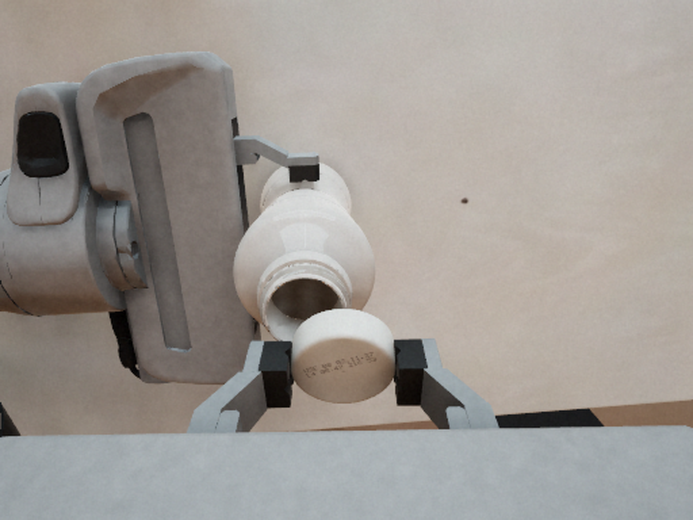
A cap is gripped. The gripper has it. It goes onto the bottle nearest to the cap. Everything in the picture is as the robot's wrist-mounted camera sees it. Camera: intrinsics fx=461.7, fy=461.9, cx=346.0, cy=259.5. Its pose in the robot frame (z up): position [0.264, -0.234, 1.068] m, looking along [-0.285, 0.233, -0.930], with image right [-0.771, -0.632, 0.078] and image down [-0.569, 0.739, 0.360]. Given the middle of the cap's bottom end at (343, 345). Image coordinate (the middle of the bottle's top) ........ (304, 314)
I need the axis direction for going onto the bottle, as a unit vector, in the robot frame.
[0.00, 0.00, -1.00]
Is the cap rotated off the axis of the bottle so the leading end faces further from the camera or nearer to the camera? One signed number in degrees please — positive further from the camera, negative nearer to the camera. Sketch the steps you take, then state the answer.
If it were straight, the cap would be seen about 32° from end-on
It's seen about 46° from end-on
Its back end leans 46 - 32 = 14° further from the camera, so its leading end points nearer to the camera
Final answer: -14
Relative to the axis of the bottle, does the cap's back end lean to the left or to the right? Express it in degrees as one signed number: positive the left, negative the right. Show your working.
Leading end at (343, 345)
10 mm back along its center line: (343, 366)
If it were straight, that would be at (345, 360)
The difference has a component of 2.2 px to the left
At about 2.76 px/mm, that's 2.2 / 2.76 = 0.8 mm
Its back end leans asin(0.8 / 10) = 5° that way, so its leading end points to the right
Final answer: 5
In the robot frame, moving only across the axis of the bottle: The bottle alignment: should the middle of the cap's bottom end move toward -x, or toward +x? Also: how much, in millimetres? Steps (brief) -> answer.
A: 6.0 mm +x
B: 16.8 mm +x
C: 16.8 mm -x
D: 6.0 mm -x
Move to the right ≈ -14.0 mm, along [-0.75, -0.66, 0.00]
Move further from the camera ≈ -9.5 mm, along [-0.66, 0.75, 0.00]
x: -14.0 × -0.75 + -9.5 × -0.66 = 16.8 mm
Final answer: B
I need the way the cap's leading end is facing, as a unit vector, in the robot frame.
[0.11, -0.24, -0.96]
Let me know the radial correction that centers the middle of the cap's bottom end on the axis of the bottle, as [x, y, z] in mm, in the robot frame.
[16.7, 2.2, 0.0]
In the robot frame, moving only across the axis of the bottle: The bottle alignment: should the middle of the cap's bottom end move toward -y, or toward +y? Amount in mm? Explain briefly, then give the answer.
Move to the right ≈ -14.0 mm, along [-0.75, -0.66, 0.00]
Move further from the camera ≈ -9.5 mm, along [-0.66, 0.75, 0.00]
y: -14.0 × -0.66 + -9.5 × 0.75 = 2.1 mm
Final answer: +y, 2.1 mm
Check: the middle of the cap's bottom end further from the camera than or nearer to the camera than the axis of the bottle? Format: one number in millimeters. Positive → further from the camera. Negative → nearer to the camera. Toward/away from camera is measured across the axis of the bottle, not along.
9.5
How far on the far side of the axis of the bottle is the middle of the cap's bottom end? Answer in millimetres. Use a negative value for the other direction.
9.5
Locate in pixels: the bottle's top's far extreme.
(307, 350)
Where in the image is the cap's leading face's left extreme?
(292, 346)
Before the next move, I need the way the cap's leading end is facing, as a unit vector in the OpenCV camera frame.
[-0.01, -0.59, 0.81]
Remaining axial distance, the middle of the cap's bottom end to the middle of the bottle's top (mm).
9.9 mm
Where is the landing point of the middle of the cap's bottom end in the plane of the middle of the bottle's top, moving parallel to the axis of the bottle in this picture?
(341, 332)
